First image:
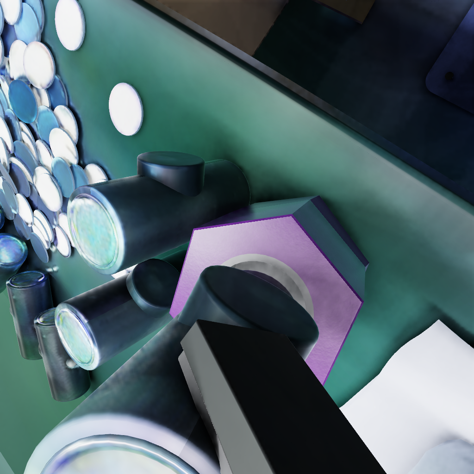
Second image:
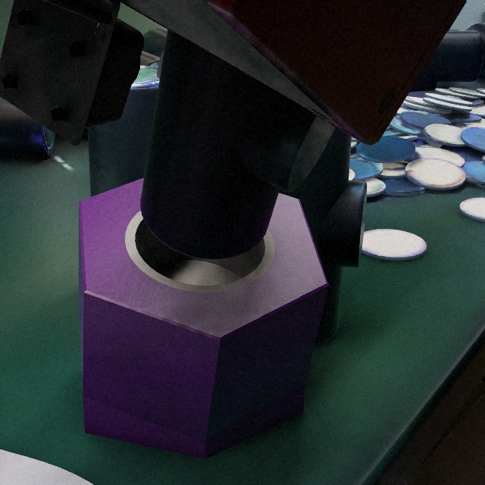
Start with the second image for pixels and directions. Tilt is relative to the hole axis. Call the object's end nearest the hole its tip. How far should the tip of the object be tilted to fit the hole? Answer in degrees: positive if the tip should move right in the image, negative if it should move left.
+4.6°

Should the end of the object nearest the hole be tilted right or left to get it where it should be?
right

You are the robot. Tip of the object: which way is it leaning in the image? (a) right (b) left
b

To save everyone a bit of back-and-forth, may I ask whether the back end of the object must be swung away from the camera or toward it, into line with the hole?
Away
